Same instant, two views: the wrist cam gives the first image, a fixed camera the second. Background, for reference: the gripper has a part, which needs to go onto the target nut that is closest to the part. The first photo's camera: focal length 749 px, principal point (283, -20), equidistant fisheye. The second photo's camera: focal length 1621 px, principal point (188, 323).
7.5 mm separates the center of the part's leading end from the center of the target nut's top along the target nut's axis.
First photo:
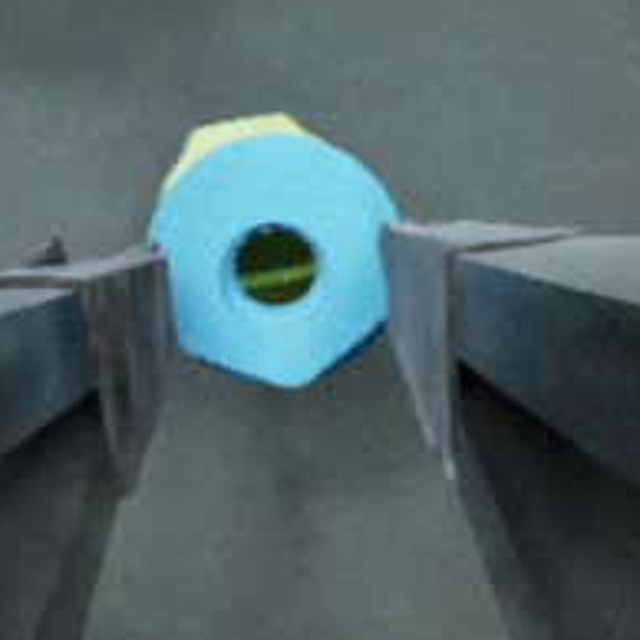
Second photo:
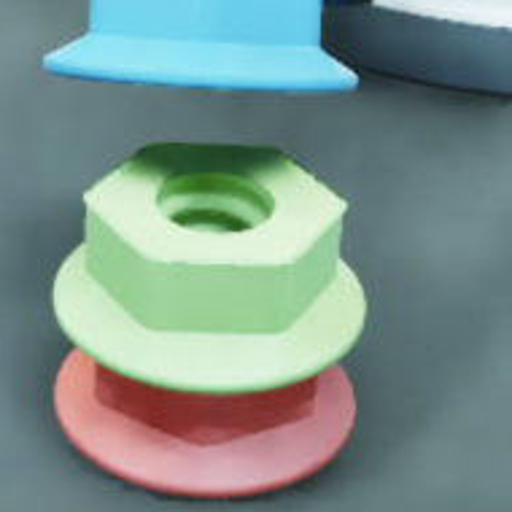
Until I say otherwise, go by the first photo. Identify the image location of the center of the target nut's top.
(252, 193)
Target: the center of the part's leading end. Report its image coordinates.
(275, 261)
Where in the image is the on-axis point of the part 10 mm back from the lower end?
(274, 272)
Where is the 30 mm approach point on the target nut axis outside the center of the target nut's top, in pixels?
(226, 104)
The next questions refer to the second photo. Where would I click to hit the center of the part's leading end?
(199, 80)
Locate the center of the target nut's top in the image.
(215, 199)
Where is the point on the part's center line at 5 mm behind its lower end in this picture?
(202, 34)
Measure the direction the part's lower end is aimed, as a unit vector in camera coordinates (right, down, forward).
[-0.06, 0.98, 0.20]
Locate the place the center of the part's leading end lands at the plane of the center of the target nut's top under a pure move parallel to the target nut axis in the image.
(196, 141)
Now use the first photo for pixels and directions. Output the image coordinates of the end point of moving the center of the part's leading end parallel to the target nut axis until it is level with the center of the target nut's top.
(279, 273)
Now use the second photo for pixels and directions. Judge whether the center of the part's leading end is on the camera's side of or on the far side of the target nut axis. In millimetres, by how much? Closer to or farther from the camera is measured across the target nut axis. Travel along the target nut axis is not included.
12.8 mm to the far side
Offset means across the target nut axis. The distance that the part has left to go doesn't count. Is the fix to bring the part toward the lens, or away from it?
Toward the lens, 12.8 mm.
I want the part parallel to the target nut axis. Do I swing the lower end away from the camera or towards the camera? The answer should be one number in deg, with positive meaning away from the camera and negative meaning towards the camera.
+22.7
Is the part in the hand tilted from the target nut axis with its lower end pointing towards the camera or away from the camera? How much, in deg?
22.7° towards
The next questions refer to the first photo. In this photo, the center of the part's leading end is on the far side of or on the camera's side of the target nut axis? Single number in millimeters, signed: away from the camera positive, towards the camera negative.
-13.0
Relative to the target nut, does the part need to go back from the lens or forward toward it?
Back from the lens, 13.0 mm.
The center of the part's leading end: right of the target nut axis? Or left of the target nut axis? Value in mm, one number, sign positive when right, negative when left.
+0.5
